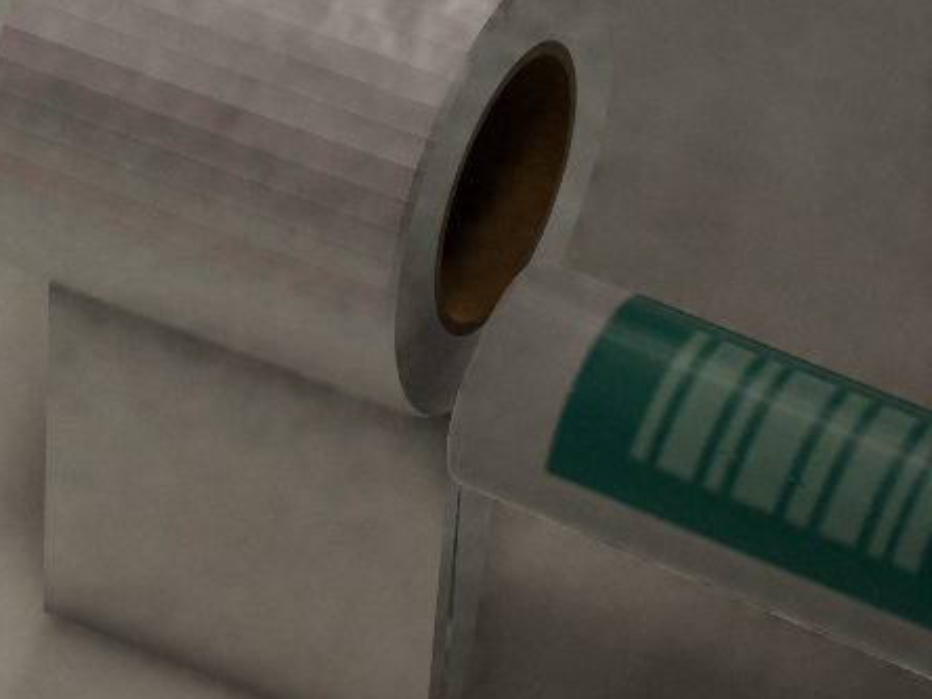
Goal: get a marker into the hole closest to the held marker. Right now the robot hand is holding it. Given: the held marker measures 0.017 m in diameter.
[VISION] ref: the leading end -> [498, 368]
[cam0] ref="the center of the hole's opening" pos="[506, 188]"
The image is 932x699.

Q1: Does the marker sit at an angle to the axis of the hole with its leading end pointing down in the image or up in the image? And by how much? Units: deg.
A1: 2.1 degrees up
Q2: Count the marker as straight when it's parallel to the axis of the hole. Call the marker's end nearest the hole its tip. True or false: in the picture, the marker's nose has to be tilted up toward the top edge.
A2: False
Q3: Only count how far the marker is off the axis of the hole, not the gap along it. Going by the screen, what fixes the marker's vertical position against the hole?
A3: Bring it higher
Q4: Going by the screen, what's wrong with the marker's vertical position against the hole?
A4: It's low
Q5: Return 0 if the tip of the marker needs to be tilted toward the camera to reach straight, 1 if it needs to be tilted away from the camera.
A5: 1
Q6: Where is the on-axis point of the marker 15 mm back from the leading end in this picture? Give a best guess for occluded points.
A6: [694, 448]
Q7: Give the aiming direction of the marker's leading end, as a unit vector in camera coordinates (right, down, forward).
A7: [-0.86, -0.35, 0.36]
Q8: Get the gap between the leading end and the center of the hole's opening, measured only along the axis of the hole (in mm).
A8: 3
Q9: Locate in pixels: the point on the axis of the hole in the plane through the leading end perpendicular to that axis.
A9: [550, 204]
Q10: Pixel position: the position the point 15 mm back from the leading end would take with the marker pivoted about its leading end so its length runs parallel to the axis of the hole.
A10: [694, 439]
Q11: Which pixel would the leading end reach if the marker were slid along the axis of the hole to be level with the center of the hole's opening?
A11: [454, 352]
